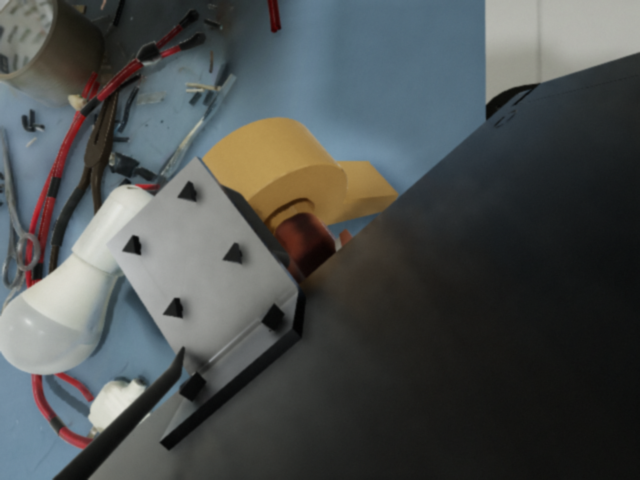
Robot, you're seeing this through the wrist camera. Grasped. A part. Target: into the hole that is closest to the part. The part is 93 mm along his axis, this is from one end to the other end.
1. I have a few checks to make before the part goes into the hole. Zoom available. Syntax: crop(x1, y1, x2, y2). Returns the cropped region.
crop(220, 180, 330, 290)
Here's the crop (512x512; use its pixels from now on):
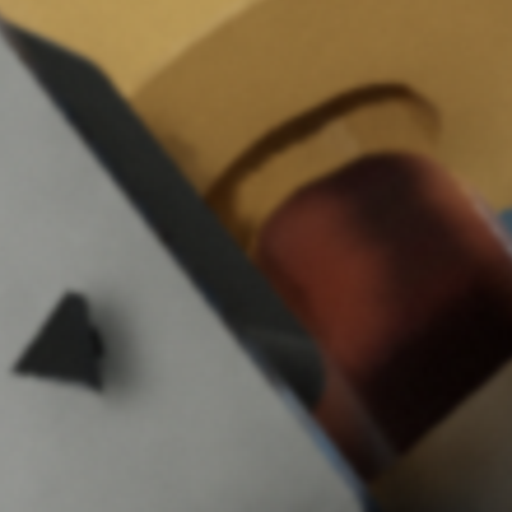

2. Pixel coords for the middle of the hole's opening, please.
(312, 195)

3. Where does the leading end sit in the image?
(331, 224)

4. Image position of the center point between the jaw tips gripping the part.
(495, 447)

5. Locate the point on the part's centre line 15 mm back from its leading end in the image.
(412, 337)

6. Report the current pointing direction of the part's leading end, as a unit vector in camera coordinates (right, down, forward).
[-0.53, -0.71, 0.46]

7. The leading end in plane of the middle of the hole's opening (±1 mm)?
yes

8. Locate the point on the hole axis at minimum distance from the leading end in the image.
(317, 201)

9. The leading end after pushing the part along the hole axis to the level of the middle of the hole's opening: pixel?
(326, 218)

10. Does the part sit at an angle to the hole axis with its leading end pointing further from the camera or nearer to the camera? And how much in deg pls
4 deg further

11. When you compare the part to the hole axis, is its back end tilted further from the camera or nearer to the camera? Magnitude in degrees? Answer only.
4 deg nearer

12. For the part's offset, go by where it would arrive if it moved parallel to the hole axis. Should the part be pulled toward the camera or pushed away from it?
pulled

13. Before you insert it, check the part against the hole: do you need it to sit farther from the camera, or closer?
Closer
